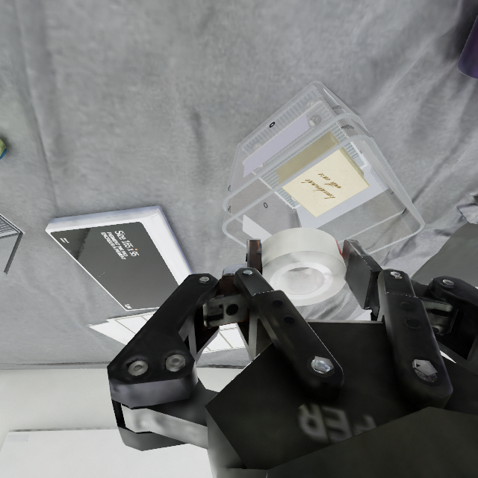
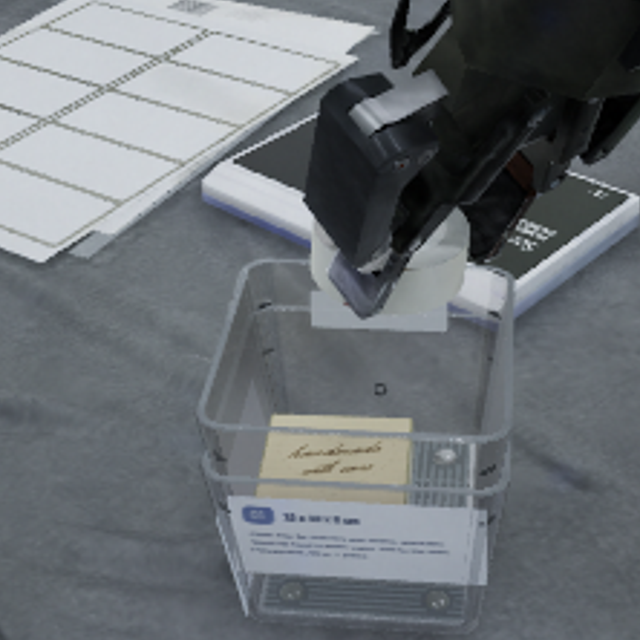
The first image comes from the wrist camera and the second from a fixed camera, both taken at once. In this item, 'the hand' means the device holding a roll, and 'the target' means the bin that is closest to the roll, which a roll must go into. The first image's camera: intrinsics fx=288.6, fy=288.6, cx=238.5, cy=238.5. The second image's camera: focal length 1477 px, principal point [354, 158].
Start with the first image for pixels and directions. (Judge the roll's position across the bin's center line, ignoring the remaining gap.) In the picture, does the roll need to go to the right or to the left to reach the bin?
It needs to go to the right.

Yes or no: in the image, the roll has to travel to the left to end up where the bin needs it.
No

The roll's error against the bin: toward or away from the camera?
Away

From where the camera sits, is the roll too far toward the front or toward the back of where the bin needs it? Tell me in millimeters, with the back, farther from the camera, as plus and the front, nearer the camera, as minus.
+2.7 mm

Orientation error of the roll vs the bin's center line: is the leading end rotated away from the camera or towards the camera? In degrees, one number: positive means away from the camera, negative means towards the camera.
6

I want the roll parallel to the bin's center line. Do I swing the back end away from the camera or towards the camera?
Away
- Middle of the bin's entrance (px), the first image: [323, 228]
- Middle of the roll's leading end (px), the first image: [296, 257]
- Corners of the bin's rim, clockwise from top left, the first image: [220, 228], [361, 133], [424, 228], [302, 282]
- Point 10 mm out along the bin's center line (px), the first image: [327, 240]
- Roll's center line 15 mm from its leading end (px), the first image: [300, 276]
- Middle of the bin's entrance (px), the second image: [365, 340]
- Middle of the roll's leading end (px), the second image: [387, 269]
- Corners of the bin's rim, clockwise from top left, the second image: [250, 261], [508, 270], [503, 436], [199, 422]
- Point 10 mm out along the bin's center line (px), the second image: [364, 316]
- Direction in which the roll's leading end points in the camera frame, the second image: [-0.06, 0.85, 0.52]
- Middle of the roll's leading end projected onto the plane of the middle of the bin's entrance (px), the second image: [388, 308]
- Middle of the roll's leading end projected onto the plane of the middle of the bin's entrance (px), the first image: [293, 238]
